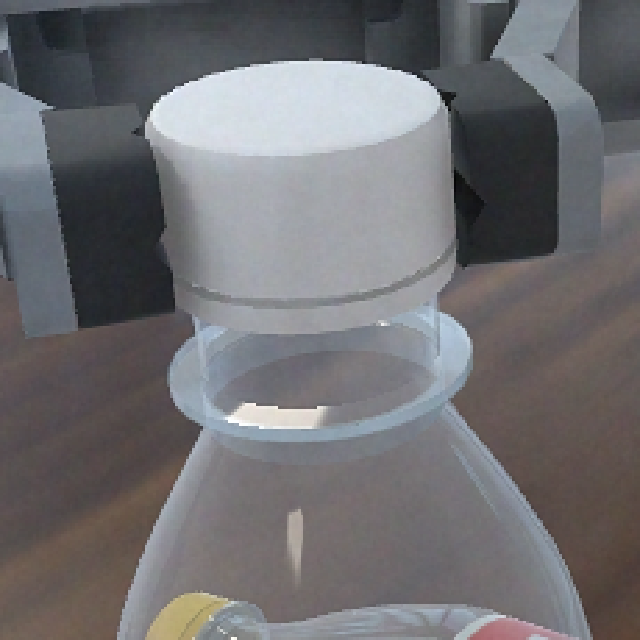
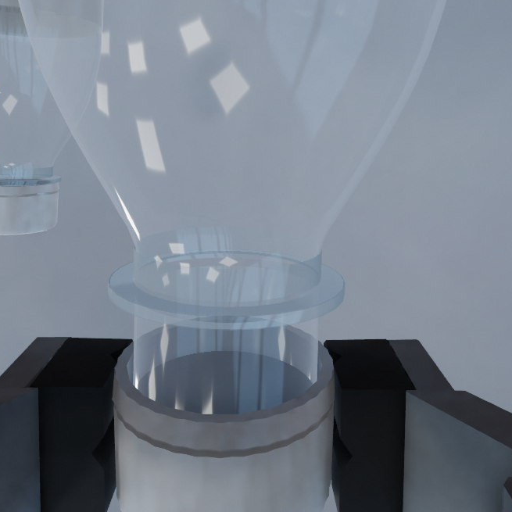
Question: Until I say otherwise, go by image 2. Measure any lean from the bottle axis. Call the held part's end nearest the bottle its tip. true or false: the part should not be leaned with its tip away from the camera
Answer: false
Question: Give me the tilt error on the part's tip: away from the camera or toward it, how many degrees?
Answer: Toward the camera, 2°
